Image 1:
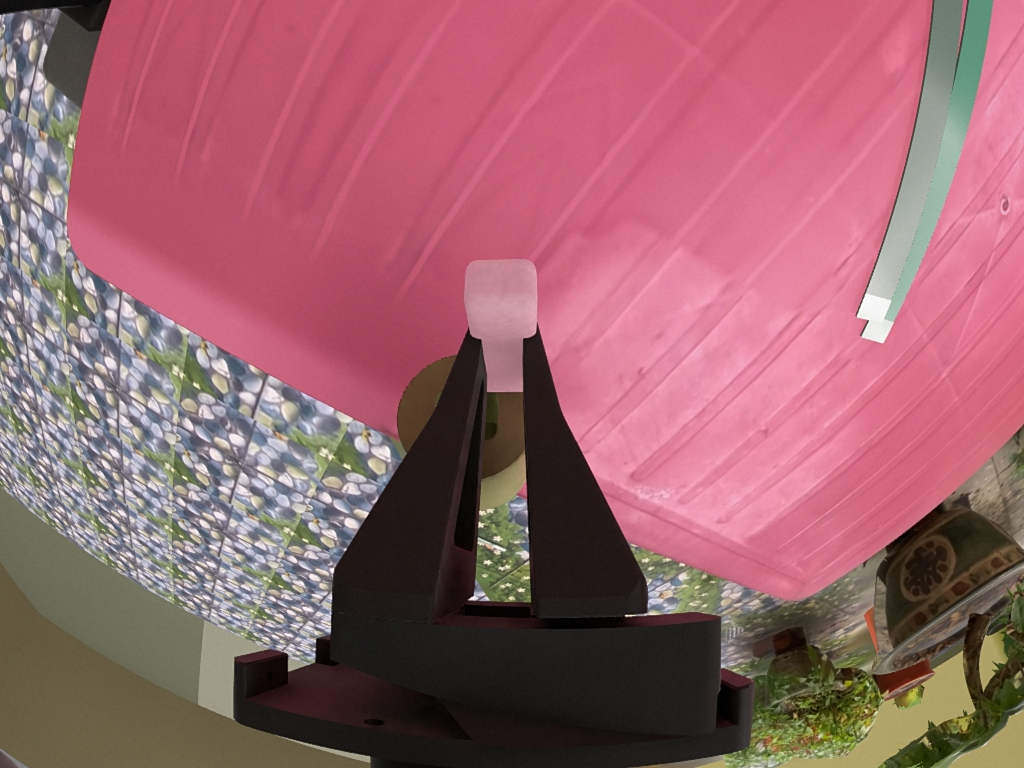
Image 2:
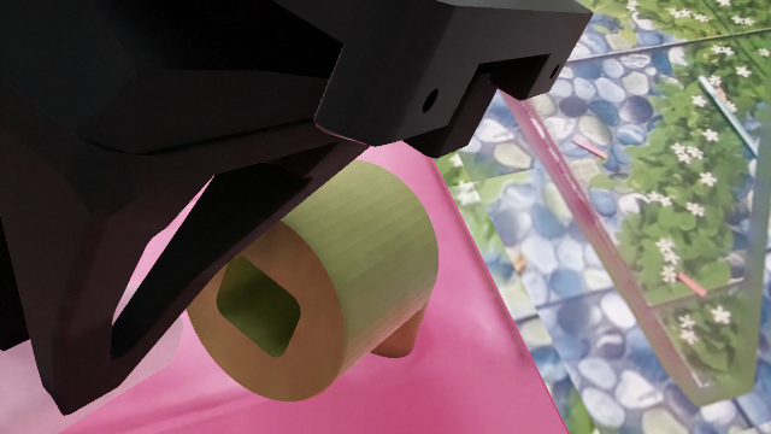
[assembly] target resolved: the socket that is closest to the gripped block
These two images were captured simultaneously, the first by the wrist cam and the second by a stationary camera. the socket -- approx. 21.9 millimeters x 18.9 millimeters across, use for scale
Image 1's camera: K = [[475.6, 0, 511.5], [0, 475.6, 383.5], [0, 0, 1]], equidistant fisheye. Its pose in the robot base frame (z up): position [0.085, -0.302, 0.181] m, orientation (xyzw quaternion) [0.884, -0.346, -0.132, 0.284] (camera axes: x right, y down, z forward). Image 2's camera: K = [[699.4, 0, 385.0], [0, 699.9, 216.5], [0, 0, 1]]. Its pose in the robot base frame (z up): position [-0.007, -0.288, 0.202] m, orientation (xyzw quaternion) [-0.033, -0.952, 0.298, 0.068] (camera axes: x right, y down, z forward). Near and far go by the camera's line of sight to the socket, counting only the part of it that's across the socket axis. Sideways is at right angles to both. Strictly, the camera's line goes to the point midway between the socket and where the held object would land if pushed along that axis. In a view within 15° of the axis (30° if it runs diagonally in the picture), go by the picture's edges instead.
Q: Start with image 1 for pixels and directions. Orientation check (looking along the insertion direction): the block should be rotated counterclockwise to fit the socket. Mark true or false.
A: False
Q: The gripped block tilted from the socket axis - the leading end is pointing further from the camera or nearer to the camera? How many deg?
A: 1° further
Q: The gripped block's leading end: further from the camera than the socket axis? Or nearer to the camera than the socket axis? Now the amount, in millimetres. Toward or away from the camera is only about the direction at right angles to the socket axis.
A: 5.1 mm further
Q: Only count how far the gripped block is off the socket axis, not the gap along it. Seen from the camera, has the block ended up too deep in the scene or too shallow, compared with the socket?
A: Too deep
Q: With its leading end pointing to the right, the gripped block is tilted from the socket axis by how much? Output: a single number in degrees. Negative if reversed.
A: +1
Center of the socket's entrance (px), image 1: (466, 413)
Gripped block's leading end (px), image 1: (507, 375)
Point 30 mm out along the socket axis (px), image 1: (456, 371)
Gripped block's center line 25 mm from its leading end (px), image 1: (504, 334)
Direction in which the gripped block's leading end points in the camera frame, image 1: [0.03, 0.43, 0.90]
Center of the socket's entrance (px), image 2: (256, 306)
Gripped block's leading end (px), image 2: (157, 319)
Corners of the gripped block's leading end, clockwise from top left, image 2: (137, 277), (190, 318), (177, 361), (127, 321)
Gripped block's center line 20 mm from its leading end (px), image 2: (82, 360)
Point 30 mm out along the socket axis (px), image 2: (155, 367)
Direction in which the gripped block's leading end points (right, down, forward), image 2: [0.48, -0.28, 0.83]
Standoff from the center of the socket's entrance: 14.8 mm
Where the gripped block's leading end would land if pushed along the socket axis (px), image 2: (205, 294)
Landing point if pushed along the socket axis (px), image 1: (507, 395)
